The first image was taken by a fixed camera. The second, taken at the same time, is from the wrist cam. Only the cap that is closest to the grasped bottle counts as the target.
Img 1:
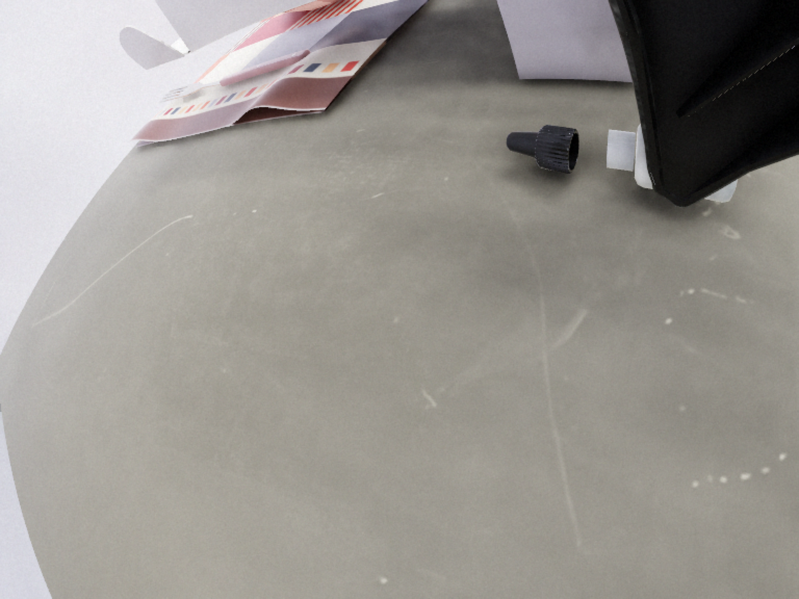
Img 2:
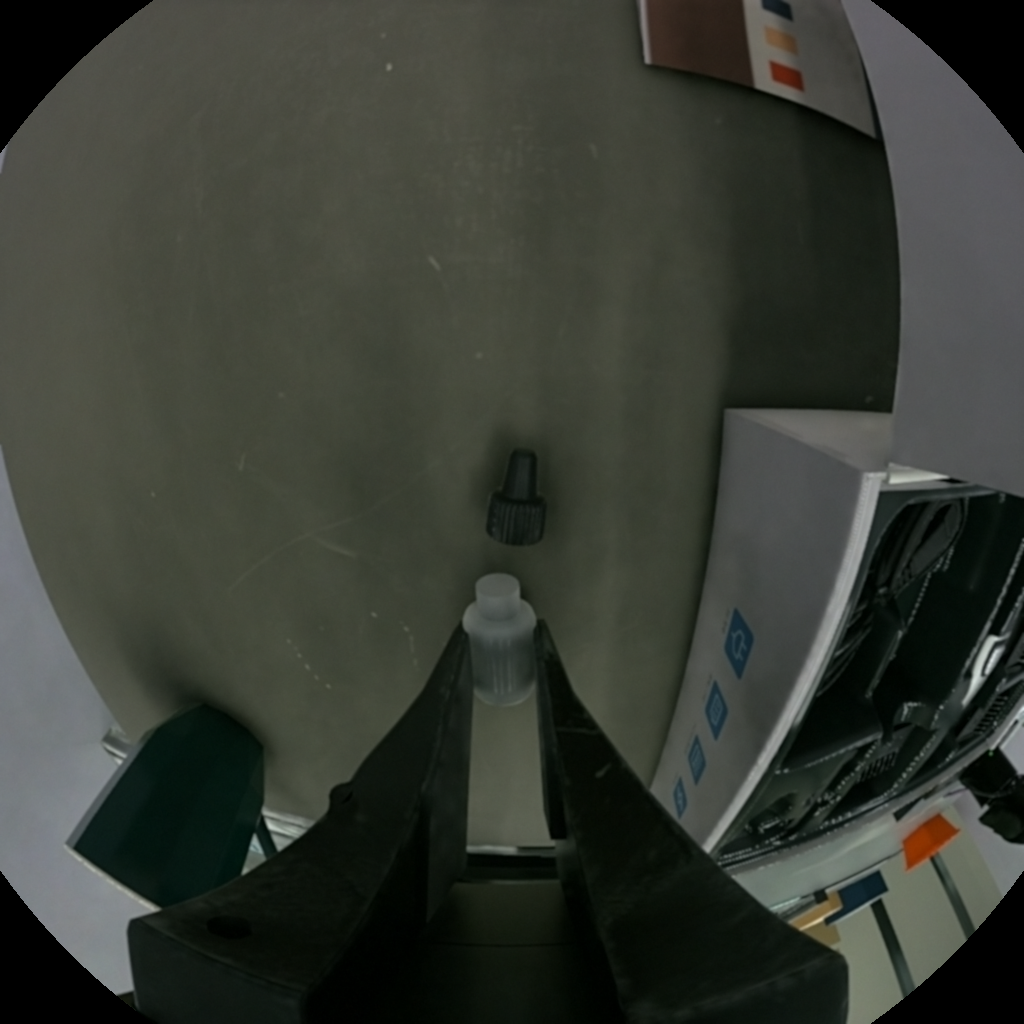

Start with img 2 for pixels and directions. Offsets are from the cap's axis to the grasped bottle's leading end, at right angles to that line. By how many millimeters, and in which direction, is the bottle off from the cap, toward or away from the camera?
7.0 mm toward the camera

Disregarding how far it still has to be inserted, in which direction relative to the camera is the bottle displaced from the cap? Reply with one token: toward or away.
toward

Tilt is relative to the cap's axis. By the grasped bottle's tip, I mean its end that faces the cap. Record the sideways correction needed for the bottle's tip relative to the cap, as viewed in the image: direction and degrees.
Right, 8°

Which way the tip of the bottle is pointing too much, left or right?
It points too much to the left.

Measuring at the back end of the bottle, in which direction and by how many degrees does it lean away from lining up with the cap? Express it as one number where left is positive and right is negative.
-8°

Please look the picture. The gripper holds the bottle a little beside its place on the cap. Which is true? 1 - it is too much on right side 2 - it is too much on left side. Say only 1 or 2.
2
